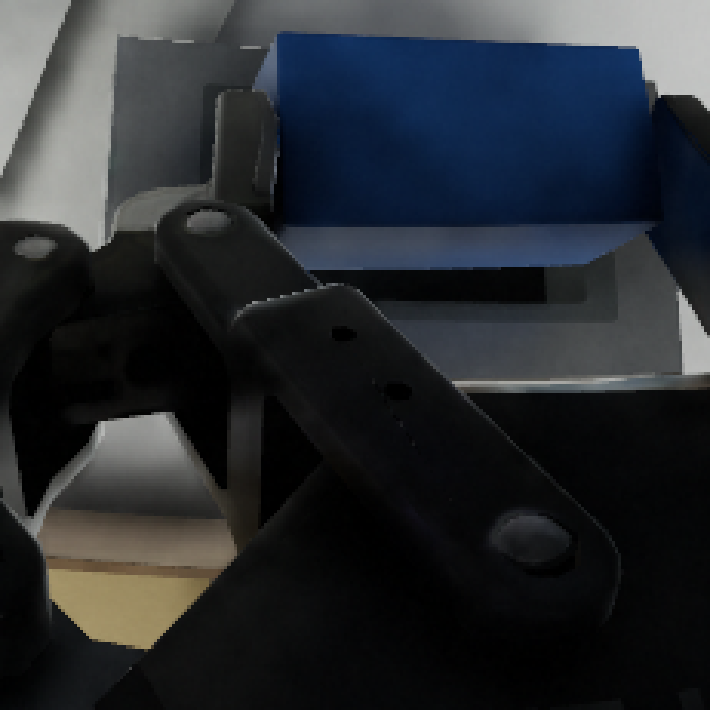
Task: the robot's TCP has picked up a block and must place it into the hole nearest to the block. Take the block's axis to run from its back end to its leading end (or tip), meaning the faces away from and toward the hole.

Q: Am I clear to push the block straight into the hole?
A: Not yet. Roll the block 3° clockwise, as seen from its back end. Shift the block 0.17 cm to the right and 0.16 cm toward the bottom of the picture. Then push it straight in.
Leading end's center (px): [419, 186]
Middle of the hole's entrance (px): [416, 207]
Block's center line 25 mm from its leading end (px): [471, 138]
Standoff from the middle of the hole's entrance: 0.71 cm
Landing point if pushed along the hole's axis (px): [407, 198]
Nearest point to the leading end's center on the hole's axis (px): [429, 196]
